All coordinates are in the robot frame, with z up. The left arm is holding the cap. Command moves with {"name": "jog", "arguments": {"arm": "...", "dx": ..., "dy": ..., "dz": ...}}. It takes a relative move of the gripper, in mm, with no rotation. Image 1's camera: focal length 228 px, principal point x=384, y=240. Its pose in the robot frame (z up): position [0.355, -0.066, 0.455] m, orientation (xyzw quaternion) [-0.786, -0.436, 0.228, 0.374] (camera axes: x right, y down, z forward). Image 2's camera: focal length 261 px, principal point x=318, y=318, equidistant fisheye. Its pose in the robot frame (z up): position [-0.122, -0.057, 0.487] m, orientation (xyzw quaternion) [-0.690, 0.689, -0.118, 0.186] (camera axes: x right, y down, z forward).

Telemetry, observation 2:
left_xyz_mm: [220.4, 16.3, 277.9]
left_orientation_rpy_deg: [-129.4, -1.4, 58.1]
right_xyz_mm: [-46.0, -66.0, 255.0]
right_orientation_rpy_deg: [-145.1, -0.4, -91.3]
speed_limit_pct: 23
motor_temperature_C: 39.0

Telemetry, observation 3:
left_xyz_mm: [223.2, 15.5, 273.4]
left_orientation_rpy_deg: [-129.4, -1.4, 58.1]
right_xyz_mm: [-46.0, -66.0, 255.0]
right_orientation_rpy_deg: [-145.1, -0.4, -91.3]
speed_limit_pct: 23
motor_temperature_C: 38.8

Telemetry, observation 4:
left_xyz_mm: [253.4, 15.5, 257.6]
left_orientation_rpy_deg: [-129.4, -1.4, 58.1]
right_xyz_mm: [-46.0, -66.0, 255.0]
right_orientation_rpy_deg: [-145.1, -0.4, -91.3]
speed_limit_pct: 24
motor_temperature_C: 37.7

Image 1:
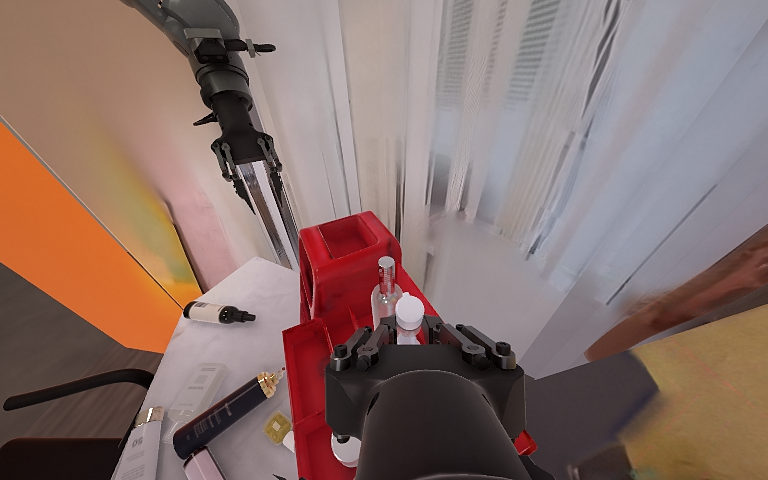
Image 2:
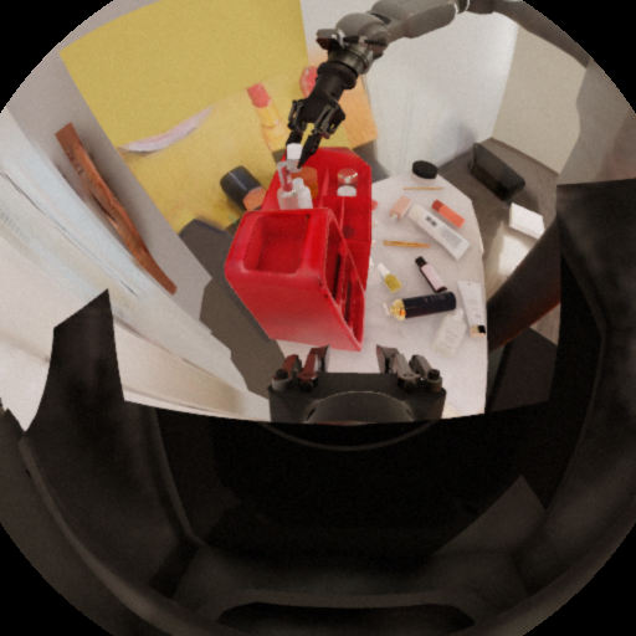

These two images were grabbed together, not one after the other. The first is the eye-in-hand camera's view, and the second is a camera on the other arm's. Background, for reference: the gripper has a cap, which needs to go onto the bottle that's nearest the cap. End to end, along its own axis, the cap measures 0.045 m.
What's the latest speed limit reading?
24%

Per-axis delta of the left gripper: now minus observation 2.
[33.0, -0.8, -20.3]

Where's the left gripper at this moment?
[253.4, 15.5, 257.6]
